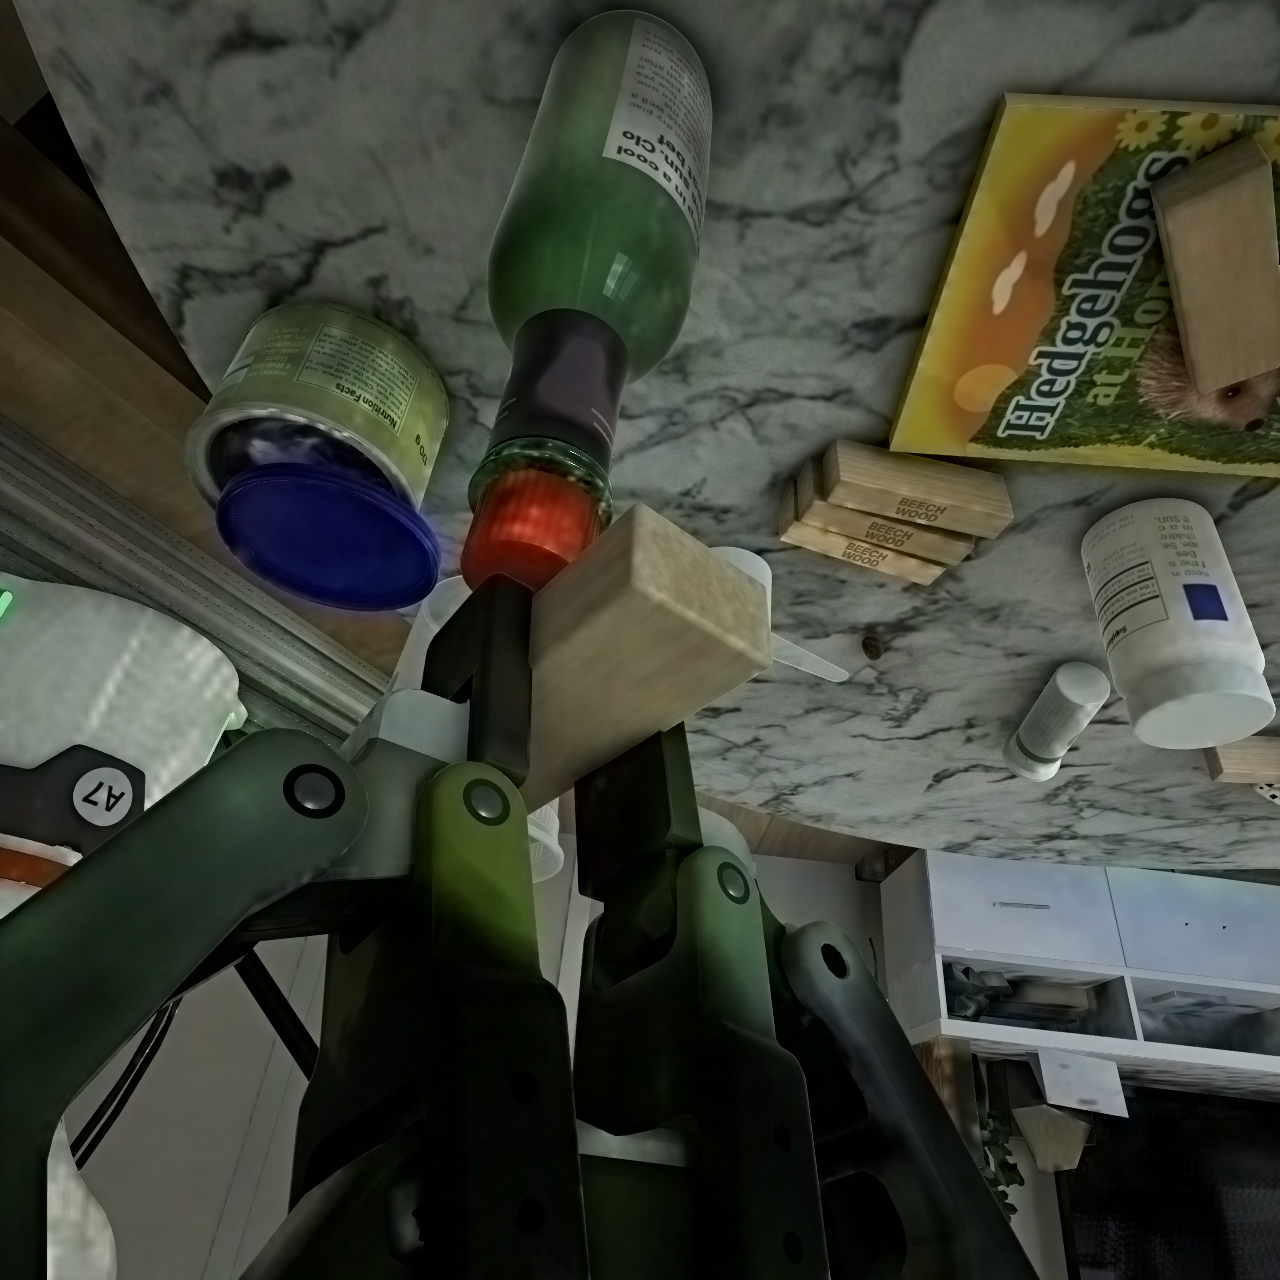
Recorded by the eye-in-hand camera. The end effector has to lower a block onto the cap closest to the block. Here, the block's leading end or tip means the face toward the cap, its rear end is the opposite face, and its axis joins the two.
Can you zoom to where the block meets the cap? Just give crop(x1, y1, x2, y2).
crop(180, 230, 830, 880)
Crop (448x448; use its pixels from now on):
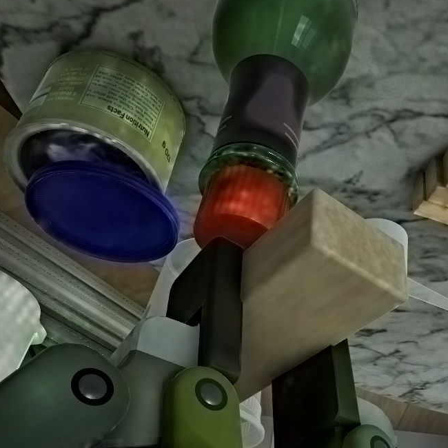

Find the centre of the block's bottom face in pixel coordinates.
(257, 298)

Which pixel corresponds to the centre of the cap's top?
(236, 242)

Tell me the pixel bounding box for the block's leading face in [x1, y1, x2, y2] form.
[140, 183, 406, 374]

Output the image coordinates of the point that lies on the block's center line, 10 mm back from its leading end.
(253, 333)

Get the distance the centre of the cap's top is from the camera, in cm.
14.8 cm

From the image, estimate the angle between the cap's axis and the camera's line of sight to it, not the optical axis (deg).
54°

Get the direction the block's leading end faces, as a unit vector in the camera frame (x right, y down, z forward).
[0.03, -0.78, 0.63]

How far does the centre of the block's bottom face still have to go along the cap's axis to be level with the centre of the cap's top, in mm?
15.8 mm

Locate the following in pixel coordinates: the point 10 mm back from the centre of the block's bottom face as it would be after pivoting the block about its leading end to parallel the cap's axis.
(250, 335)

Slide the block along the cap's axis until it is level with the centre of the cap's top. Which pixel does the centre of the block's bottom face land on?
(266, 246)

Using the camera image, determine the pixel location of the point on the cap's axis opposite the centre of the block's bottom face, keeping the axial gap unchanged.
(225, 294)

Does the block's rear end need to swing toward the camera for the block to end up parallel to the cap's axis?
no

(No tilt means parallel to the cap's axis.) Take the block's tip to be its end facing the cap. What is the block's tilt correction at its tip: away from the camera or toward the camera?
The tip needs 6° toward the camera.

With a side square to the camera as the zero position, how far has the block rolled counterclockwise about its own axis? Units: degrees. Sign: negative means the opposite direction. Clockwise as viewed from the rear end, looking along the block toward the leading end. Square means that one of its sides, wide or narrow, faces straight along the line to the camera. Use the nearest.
-31

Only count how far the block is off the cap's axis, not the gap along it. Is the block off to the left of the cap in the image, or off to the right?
It's off to the right.

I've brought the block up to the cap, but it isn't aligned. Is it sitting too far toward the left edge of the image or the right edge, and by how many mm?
The right edge, 7.7 mm

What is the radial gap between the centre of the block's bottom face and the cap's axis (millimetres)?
7.8 mm
